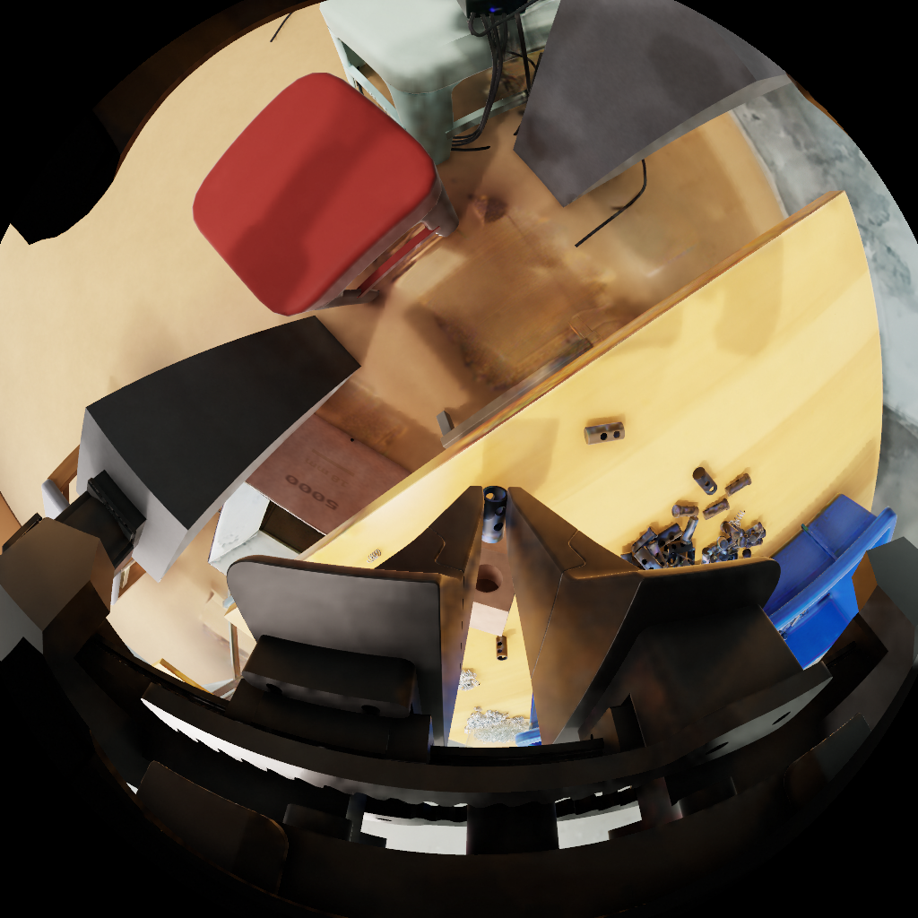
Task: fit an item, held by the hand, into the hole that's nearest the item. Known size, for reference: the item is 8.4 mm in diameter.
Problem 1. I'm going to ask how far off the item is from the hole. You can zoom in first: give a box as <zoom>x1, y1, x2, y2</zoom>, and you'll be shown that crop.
<zoom>410, 460, 570, 620</zoom>
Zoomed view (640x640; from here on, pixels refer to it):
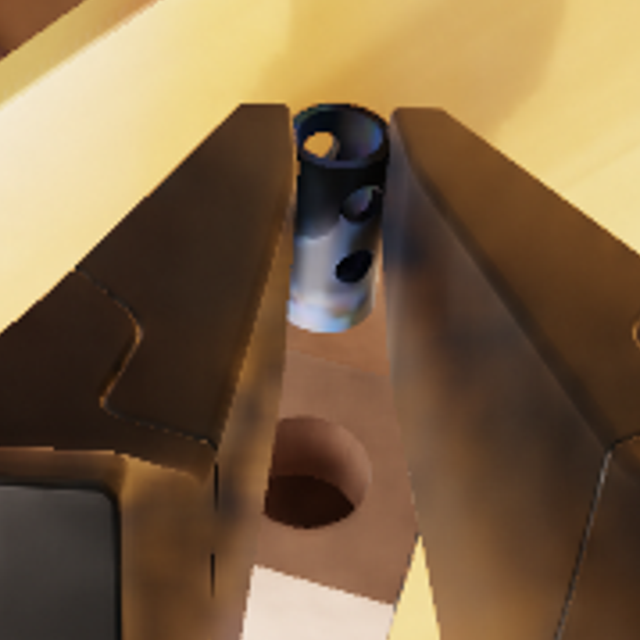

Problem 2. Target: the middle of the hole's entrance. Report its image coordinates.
x=305, y=471

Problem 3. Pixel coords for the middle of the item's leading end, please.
x=324, y=300

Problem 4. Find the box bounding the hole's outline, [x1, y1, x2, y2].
[239, 416, 370, 528]

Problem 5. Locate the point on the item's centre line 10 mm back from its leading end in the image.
x=332, y=212

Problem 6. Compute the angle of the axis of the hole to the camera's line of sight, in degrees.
30

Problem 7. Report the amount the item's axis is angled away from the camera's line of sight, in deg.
46

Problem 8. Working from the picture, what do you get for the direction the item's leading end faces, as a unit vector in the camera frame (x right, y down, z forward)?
[-0.01, 0.85, 0.53]

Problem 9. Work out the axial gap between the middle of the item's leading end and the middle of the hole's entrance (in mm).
13.9

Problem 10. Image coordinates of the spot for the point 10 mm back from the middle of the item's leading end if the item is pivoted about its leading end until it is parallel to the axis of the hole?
x=333, y=225

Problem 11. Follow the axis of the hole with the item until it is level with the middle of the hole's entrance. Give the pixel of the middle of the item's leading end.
x=313, y=389

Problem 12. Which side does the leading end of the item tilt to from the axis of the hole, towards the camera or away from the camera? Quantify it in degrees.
8° towards

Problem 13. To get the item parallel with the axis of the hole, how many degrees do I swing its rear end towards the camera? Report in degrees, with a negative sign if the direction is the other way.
8

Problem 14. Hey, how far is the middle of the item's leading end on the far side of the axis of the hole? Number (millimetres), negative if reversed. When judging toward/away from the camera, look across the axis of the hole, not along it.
8.9

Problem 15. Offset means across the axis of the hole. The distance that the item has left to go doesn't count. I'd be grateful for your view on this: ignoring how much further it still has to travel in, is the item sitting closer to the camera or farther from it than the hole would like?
farther
